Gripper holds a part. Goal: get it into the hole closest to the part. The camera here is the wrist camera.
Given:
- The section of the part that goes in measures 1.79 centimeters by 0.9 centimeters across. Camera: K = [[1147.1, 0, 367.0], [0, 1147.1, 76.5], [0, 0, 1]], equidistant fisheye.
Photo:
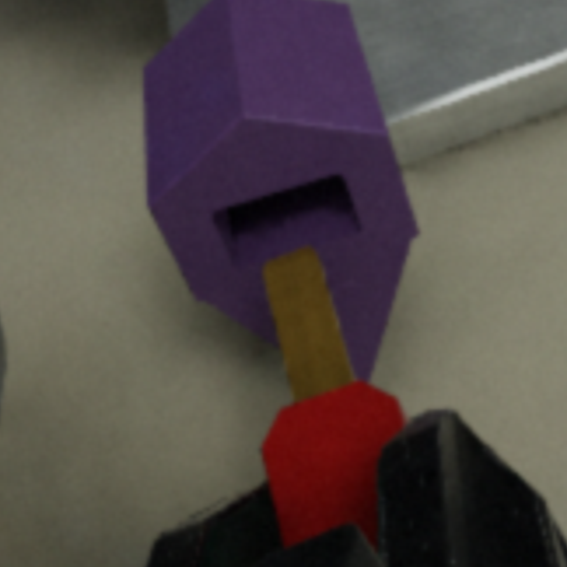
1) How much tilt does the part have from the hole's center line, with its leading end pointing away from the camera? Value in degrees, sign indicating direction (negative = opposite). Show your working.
If it were straight, the part would be seen about 43° from end-on
It's seen about 51° from end-on
Its back end leans 51 - 43 = 8° away from the camera, so its leading end points towards the camera
=> -8

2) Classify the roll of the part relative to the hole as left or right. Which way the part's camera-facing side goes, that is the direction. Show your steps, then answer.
Across its leading end, its midline runs from [263, 265] to [313, 245]
Matched to the hole, that would run from [263, 263] to [314, 246]
So it's rolled about 4° left
=> left

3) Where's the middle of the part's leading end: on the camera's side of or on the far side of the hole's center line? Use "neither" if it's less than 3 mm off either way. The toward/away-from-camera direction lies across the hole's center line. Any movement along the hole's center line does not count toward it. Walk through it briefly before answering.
Leading end at [288, 255], hole at [287, 222]
Gap along the axis ≈ 15.1 mm
Pushed straight in, it lands at [277, 193]
Its miss has a component of 30.1 px towards the camera
Scale that way ≈ 4.5 px/mm
Offset = 30.1 / 4.5 = 6.7 mm
=> camera's side

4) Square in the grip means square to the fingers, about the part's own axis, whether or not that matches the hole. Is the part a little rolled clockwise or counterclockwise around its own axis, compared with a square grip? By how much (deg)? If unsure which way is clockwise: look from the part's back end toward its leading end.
7 degrees clockwise

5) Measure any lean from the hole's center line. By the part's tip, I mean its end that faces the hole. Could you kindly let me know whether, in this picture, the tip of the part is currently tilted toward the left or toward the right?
The tip is tilted toward the left.
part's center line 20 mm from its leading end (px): [315, 358]
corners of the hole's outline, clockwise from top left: [209, 212], [341, 172], [363, 231], [236, 270]
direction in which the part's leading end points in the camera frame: [-0.24, -0.64, 0.73]
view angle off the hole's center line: 42 degrees
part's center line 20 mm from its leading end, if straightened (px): [305, 349]
